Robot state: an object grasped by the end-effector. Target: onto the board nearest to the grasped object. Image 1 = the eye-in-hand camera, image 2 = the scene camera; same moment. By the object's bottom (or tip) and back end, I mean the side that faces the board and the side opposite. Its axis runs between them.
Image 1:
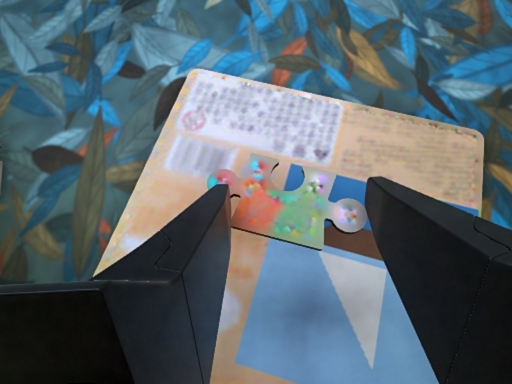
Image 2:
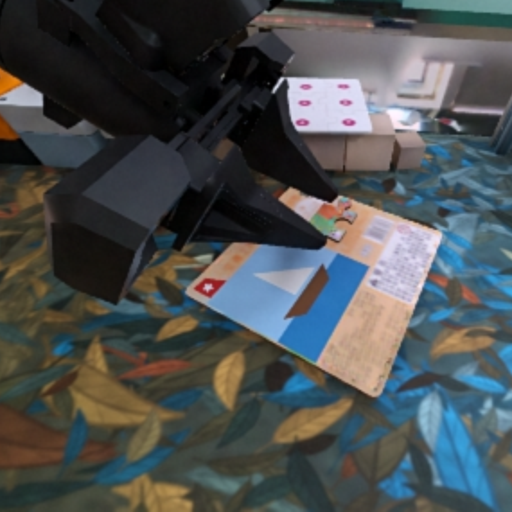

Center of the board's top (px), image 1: [295, 234]
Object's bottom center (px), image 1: [284, 201]
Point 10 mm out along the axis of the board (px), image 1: [297, 227]
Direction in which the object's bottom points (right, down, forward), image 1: [0.01, 0.37, 0.93]
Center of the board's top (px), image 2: [326, 259]
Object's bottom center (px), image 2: [330, 223]
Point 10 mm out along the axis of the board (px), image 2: [326, 251]
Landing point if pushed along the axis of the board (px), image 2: [330, 253]
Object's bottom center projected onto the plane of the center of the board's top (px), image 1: [279, 231]
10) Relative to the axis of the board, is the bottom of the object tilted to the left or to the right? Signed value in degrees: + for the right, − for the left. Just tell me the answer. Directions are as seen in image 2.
2
